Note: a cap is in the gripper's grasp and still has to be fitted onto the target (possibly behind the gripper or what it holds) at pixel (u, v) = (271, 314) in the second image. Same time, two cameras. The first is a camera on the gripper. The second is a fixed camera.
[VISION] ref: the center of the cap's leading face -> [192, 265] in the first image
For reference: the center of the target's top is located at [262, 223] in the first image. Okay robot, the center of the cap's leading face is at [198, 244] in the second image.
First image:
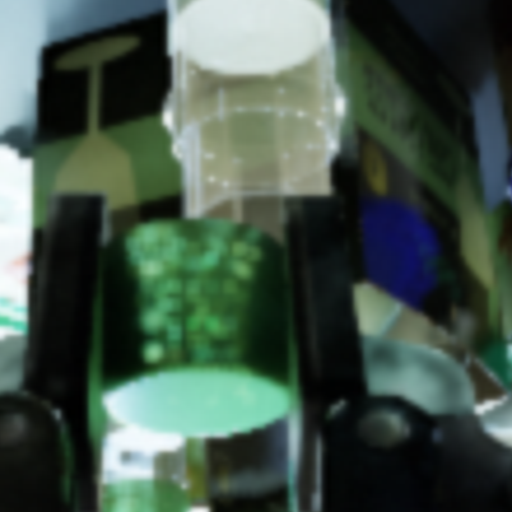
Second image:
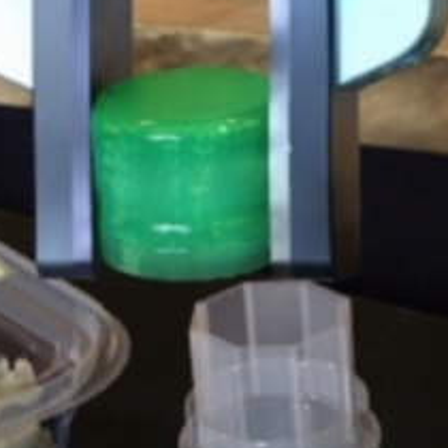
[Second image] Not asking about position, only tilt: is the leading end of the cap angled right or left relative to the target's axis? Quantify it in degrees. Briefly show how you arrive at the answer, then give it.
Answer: Leading end at [198, 244]
10 mm back along its center line: [193, 169]
If it were straight, that would be at [191, 171]
The difference has a component of 1.8 px right
At about 8.1 px/mm, that's 1.8 / 8.1 = 0.2 mm
Its tail end leans asin(0.2 / 10) = 1° that way, so its leading end points left
Answer: 1° left
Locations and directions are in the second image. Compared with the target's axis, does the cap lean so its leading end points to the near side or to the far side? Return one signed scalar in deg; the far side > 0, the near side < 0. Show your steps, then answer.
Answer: Leading end at [198, 244]
10 mm back along its center line: [193, 169]
If it were straight, that would be at [191, 171]
The difference has a component of 2.2 px to the far side
At about 3.21 px/mm, that's 2.2 / 3.21 = 0.7 mm
Its tail end leans asin(0.7 / 10) = 4° that way, so its leading end points to the near side
Answer: -4
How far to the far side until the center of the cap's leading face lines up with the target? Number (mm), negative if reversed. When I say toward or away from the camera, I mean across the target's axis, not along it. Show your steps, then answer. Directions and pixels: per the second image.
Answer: The second image: leading end at [198, 244], target at [271, 314]
The first image: leading end at [192, 265], target at [262, 223]
Let g be the gap along the axis, d the offset away from the second image's camera, and s the offset to the right in the second image
s ≈ -8.3 mm
In the second image it looks 9.5 mm out along the axis: 0.89 g + 0.45 d + 0.01 s = 9.5
In the first image it looks 5.0 mm out along the axis: 0.9 g - 0.44 d - 0.08 s = 5.0
Solving: g = 7.7 mm, d = 6.0 mm
Answer: -6.0
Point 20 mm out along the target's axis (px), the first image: [269, 362]
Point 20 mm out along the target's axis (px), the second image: [259, 167]
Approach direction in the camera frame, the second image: [0.11, 0.89, 0.45]
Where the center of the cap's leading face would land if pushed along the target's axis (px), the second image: [203, 299]
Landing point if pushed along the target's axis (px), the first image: [191, 212]
